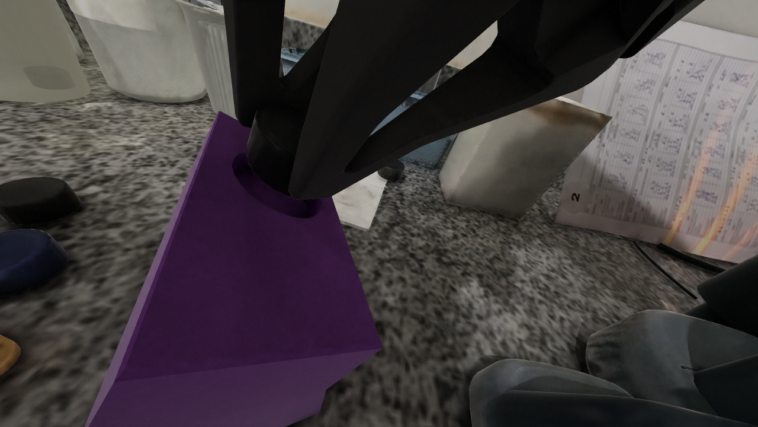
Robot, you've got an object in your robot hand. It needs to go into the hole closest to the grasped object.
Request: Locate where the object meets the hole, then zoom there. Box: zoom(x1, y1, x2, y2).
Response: zoom(180, 50, 370, 240)
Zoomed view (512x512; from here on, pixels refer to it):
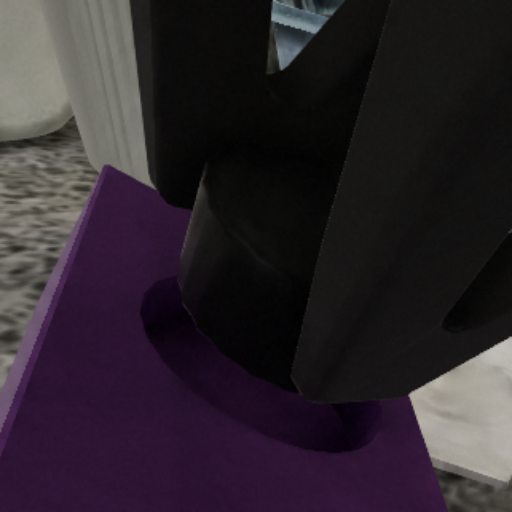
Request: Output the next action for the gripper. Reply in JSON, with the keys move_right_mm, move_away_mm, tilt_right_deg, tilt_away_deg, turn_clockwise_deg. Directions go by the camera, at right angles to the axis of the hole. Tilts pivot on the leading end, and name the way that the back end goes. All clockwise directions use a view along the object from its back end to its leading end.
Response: {"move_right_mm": 0.7, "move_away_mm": 1.5, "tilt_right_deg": 5, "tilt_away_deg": 14, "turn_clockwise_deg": 0}
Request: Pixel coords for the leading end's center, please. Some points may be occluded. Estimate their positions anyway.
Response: (300, 314)
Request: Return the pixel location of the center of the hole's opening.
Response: (276, 360)
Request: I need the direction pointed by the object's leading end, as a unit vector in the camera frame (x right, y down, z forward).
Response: [-0.59, 0.58, 0.56]
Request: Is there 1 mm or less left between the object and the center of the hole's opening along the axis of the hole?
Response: No
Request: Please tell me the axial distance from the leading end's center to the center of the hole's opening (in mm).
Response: 7.7 mm
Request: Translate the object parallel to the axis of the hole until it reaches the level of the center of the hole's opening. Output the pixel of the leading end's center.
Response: (268, 361)
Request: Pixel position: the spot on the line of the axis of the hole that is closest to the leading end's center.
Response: (308, 313)
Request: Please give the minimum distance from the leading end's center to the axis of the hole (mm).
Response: 1.6 mm
